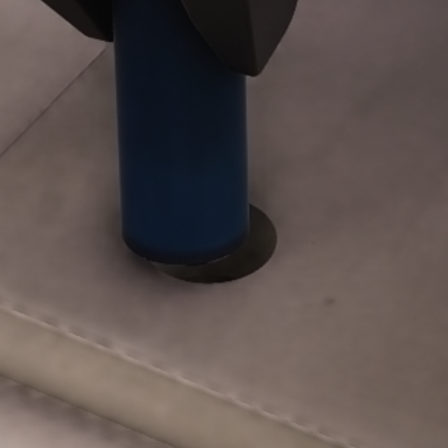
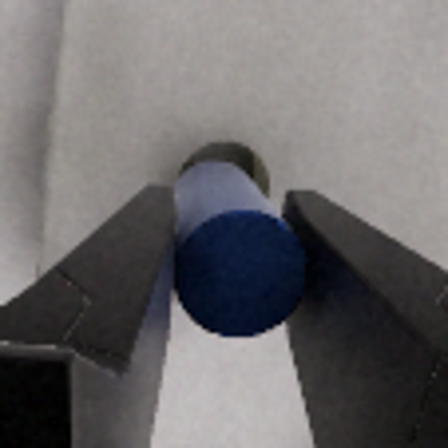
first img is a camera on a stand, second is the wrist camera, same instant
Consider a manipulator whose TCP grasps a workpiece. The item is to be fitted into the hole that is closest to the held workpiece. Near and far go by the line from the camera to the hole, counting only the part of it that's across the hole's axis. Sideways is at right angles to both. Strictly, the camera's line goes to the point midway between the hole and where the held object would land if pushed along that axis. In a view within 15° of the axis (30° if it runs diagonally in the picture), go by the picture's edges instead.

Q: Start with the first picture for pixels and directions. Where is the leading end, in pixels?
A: (185, 233)
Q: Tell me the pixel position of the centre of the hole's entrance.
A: (209, 238)
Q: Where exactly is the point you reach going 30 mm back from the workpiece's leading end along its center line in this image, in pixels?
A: (178, 26)
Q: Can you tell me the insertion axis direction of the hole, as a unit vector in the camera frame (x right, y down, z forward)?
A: [0.06, 0.74, 0.67]
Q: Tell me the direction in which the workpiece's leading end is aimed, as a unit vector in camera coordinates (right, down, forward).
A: [0.07, 0.82, 0.56]
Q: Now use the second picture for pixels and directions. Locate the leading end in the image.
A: (213, 204)
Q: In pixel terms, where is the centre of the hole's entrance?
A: (223, 187)
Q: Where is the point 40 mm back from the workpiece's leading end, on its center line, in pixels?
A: (234, 258)
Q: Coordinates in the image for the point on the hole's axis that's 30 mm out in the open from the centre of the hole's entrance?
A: (255, 243)
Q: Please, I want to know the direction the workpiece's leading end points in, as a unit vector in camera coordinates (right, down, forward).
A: [0.00, 0.05, 1.00]
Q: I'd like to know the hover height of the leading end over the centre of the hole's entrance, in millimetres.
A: 2 mm
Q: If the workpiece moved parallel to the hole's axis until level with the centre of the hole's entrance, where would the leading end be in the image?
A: (211, 201)
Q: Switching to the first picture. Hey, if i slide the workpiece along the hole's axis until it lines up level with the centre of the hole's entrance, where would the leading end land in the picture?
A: (185, 246)
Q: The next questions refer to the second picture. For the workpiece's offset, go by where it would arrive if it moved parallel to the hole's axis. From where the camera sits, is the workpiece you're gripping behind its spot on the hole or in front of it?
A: Behind
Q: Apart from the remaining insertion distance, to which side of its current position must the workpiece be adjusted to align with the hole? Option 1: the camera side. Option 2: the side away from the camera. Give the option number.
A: 1
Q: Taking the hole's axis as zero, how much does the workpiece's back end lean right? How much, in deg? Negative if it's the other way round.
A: -1
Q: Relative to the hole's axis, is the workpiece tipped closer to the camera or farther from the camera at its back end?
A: closer
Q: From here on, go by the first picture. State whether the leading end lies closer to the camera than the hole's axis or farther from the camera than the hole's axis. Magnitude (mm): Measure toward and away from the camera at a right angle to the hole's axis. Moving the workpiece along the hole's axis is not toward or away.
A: closer, 1 mm
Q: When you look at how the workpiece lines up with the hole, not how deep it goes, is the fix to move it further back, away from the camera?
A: Yes
